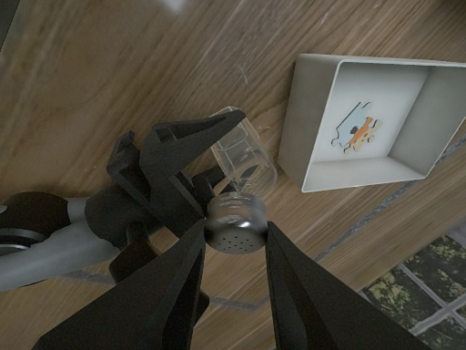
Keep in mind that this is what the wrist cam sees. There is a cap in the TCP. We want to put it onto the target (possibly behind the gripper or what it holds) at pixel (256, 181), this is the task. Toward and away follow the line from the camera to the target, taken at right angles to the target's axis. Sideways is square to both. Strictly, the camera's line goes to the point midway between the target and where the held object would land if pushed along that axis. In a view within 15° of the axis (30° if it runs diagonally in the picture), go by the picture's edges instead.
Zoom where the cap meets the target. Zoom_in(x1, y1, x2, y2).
zoom_in(160, 110, 320, 270)
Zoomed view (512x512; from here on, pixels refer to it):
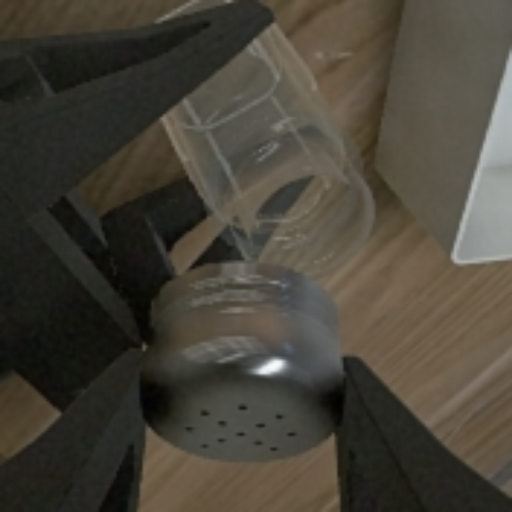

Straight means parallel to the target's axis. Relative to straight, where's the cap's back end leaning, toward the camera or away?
It's leaning away from the camera.

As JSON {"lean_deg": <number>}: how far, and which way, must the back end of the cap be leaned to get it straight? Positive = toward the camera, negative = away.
{"lean_deg": 7}

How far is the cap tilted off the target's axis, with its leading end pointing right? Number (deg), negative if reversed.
19

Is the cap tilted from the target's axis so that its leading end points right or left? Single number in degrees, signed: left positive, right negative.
-19
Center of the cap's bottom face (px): (244, 319)
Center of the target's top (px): (307, 227)
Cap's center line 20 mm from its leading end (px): (241, 426)
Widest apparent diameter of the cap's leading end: 187 px
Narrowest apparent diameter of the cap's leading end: 107 px
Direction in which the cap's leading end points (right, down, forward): [0.04, -0.73, 0.69]
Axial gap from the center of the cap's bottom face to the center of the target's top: 22.2 mm
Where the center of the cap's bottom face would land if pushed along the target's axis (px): (217, 246)
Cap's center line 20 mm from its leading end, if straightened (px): (276, 406)
